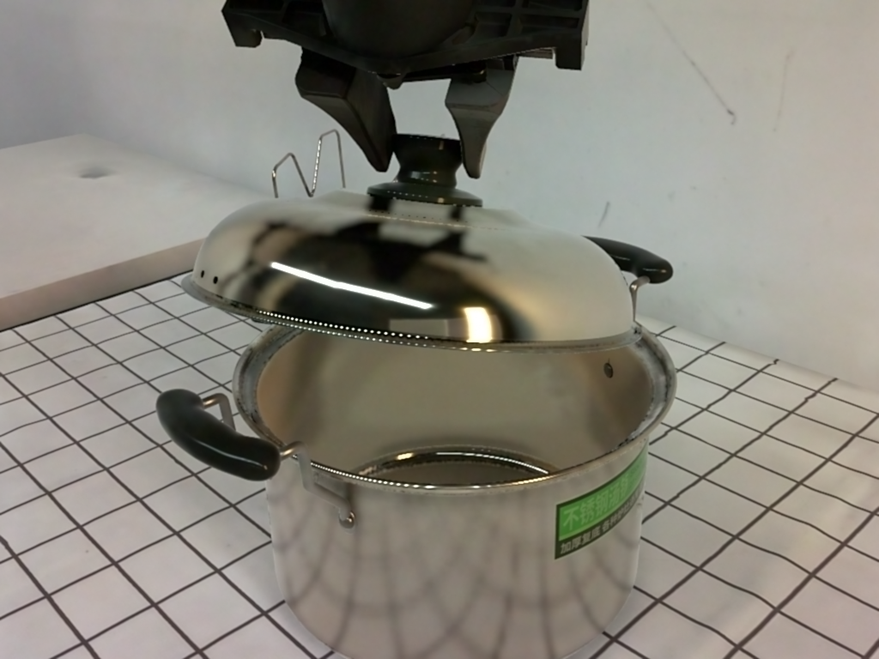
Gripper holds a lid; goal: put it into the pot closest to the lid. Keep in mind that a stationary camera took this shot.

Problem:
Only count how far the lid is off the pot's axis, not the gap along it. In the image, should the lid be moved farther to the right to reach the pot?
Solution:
Yes
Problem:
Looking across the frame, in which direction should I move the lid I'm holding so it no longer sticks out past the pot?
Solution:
To the right.
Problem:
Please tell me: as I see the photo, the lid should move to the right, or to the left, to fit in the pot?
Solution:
To the right
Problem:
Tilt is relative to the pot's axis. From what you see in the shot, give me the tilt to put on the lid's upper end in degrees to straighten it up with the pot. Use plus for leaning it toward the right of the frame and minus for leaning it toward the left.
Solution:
-7.5°
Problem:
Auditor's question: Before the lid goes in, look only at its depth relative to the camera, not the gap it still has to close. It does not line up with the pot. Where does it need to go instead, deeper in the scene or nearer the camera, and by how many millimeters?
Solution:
Deeper in the scene, 20.2 mm
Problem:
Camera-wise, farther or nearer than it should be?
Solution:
Nearer
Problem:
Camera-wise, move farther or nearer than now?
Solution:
Farther
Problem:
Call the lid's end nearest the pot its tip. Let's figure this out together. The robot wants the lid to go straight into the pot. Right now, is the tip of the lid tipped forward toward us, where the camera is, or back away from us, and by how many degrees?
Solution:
Forward toward us, 14.9 degrees.
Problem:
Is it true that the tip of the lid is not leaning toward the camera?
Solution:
No
